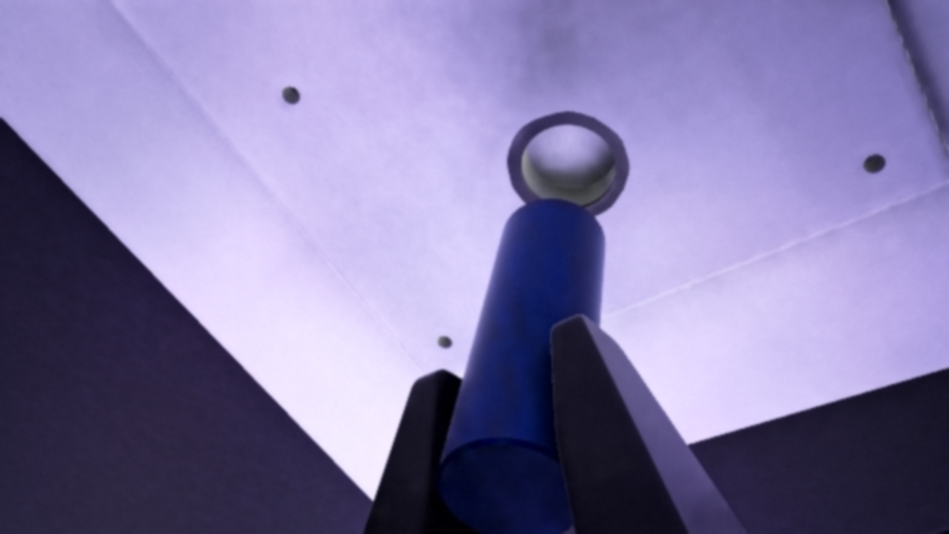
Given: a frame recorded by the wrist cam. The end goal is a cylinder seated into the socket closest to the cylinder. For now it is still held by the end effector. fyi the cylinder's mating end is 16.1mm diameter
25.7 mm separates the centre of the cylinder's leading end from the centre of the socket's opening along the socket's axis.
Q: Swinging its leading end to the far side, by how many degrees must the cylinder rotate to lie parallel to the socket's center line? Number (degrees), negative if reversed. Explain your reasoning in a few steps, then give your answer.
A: If it were straight, the cylinder would be seen about 33° from end-on
It's seen about 33° from end-on
Its tail end leans 33 - 33 = 0°
Final answer: 0
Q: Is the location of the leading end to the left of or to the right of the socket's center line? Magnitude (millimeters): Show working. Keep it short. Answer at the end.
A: Leading end at (553, 242), socket at (568, 168)
Gap along the axis ≈ 25.7 mm
Pushed straight in, it lands at (567, 164)
Its miss has a component of 1.4 px left
Scale that way ≈ 5.55 px/mm
Offset = 1.4 / 5.55 = 0.3 mm
Final answer: left, 0.3 mm
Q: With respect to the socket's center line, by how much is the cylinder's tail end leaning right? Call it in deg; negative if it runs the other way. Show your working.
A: Leading end at (553, 242)
30 mm back along its center line: (532, 371)
If it were straight, that would be at (529, 372)
The difference has a component of 2.3 px right
At about 8.05 px/mm, that's 2.3 / 8.05 = 0.3 mm
Its tail end leans asin(0.3 / 30) = 1° that way, so its leading end points left
Final answer: 1
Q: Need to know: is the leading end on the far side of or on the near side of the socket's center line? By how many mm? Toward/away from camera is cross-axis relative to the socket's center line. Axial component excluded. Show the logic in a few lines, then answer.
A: Leading end at (553, 242), socket at (568, 168)
Gap along the axis ≈ 25.7 mm
Pushed straight in, it lands at (567, 164)
Its miss has a component of 3.5 px to the near side
Scale that way ≈ 4.93 px/mm
Offset = 3.5 / 4.93 = 0.7 mm
Final answer: near side, 0.7 mm
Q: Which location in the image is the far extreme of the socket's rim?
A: (560, 208)
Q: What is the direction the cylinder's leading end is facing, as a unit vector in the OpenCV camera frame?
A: [0.17, -0.56, 0.81]
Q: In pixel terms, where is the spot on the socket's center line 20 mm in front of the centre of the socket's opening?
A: (557, 226)
